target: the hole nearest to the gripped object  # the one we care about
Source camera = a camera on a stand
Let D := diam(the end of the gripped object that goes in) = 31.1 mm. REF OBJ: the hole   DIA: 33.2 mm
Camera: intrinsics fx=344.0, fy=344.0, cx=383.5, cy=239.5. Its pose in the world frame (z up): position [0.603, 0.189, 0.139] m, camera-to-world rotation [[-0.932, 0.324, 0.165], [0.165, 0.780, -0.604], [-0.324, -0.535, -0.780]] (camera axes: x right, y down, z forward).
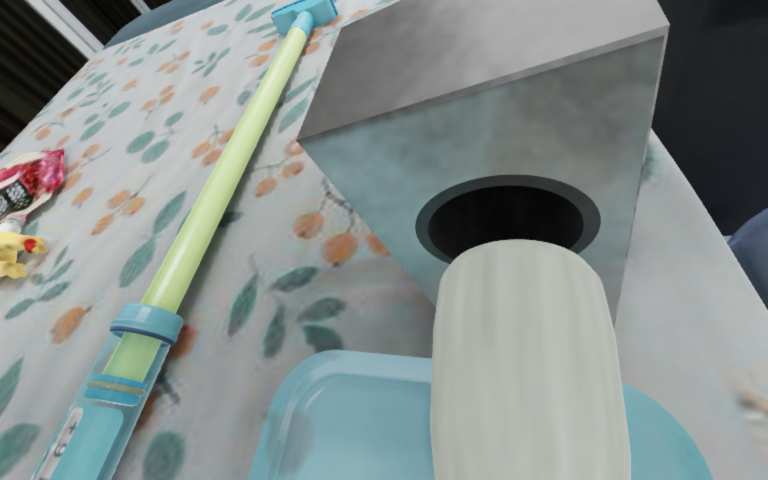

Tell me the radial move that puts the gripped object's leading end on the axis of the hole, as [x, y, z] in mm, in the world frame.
[2.3, -0.8, -0.3]
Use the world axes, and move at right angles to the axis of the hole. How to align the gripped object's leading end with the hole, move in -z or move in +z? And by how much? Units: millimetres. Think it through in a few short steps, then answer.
Move right ≈ -2.5 mm, along [-0.94, 0.33, -0.02]
Move away from the camera ≈ 0.4 mm, along [0.02, -0.01, -1.00]
z: -2.5 × -0.02 + 0.4 × -1.0 = -0.4 mm
So: -z, 0.4 mm
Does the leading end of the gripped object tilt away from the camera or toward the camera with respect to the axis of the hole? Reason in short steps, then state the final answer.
If it were straight, the gripped object would be seen about 63° from end-on
It's seen about 59° from end-on
Its tail end leans 63 - 59 = 4° toward the camera, so its leading end points away from the camera
So: Away
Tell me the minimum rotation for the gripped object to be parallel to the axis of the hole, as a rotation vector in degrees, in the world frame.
[-3, 1, 1]
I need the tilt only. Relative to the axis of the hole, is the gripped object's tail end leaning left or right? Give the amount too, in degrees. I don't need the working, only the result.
Left, 1°
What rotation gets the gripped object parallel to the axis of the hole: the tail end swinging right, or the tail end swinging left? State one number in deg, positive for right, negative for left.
1
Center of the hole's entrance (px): (500,233)
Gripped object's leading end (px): (514,274)
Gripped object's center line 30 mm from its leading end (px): (520,436)
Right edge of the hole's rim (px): (583,230)
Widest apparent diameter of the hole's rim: 156 px
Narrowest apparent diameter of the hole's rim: 82 px
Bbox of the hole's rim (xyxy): [428, 185, 583, 268]
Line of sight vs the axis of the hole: 57°
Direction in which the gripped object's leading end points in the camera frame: [0.18, -0.81, 0.56]
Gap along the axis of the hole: 10.7 mm
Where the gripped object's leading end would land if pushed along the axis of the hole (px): (512,232)
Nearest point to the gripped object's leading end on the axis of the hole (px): (502,275)
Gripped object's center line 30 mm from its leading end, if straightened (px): (523,437)
